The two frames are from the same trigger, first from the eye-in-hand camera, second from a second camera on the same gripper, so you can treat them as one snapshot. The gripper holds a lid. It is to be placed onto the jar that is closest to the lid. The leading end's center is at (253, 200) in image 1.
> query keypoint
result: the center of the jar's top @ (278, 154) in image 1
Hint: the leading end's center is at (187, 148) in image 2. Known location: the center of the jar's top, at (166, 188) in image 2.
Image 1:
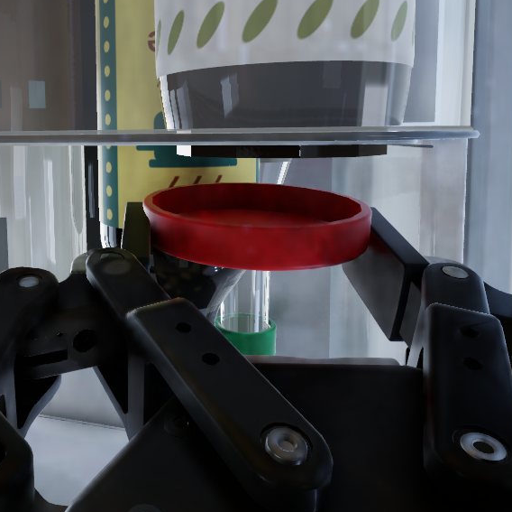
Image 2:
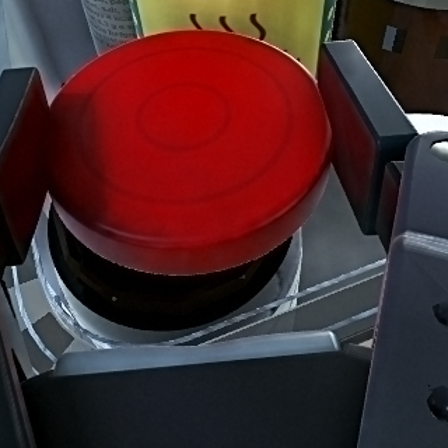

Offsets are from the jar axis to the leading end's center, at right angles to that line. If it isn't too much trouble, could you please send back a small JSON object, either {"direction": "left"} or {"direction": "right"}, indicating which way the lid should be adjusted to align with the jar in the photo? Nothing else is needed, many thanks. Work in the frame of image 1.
{"direction": "right"}
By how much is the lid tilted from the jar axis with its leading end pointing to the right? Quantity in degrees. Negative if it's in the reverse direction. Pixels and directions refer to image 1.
1
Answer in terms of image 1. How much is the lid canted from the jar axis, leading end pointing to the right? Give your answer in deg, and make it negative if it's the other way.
1
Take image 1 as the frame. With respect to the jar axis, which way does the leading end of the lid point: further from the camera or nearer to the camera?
nearer
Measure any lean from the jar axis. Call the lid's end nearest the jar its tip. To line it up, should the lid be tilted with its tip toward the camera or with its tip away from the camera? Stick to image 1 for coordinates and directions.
Tilt it 4° with its tip away from the camera.
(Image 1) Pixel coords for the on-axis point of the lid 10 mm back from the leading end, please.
(251, 233)
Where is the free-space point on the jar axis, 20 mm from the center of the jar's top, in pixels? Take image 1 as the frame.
(276, 223)
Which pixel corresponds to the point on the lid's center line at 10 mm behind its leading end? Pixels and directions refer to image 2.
(183, 117)
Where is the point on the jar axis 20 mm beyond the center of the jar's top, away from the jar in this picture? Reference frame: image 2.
(155, 139)
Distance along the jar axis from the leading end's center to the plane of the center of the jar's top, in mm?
13 mm
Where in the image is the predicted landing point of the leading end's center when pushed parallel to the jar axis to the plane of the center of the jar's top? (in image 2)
(192, 180)
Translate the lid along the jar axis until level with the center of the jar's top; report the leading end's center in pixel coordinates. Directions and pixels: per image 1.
(253, 154)
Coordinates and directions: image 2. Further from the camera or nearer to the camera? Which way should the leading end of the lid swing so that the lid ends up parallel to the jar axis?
further
